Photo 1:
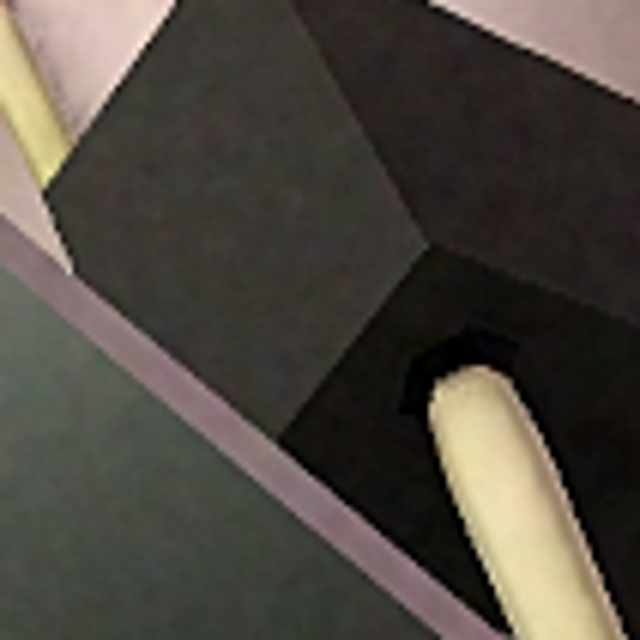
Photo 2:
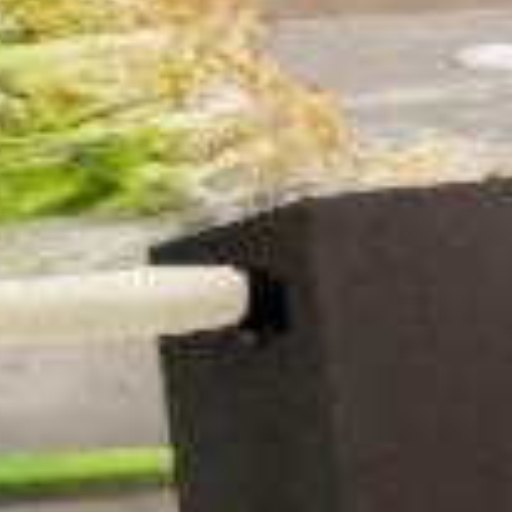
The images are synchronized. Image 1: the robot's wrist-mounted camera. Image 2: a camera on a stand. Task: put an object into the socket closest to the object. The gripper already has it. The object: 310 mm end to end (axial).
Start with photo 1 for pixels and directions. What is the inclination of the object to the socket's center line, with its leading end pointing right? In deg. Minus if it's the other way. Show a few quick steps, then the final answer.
Leading end at (461, 383)
10 mm back along its center line: (504, 483)
If it were straight, that would be at (514, 479)
The difference has a component of 10.4 px left
At about 14.77 px/mm, that's 10.4 / 14.77 = 0.7 mm
Its rear end leans asin(0.7 / 10) = 4° that way, so its leading end points right
Final answer: 4

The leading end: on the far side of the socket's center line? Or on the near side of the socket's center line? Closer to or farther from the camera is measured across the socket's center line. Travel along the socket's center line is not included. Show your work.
Photo 1: leading end at (461, 383), socket at (459, 377)
Photo 2: leading end at (244, 294), socket at (260, 309)
Let g be the gap along the axis, d the offset away from photo 1's camera, and s the offset to the right in photo 1
s ≈ 0.0 mm
In photo 1 it looks 0.4 mm out along the axis: 0.73 g + 0.68 d = 0.4
In photo 2 it looks -1.8 mm across the axis (down is positive): 0.88 d + 0.48 s = -1.8
Solving: g = 2.5 mm, d = -2.0 mm
Final answer: Near side

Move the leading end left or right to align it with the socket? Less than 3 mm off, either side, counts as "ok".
ok

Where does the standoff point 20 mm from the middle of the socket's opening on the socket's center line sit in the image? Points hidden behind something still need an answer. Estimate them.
(565, 572)

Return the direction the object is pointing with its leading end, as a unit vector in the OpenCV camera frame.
[-0.31, -0.67, 0.68]

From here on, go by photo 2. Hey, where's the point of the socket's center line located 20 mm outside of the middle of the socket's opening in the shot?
(92, 331)

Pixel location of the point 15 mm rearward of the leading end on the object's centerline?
(112, 305)

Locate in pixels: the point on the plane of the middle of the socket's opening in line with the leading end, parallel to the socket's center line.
(264, 291)

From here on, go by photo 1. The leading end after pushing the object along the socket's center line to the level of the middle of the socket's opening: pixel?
(449, 360)

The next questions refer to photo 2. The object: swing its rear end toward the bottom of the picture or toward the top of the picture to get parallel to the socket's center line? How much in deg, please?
2° down

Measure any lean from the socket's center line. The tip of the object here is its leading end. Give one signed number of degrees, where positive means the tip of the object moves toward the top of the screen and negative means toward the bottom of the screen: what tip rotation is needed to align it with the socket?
2
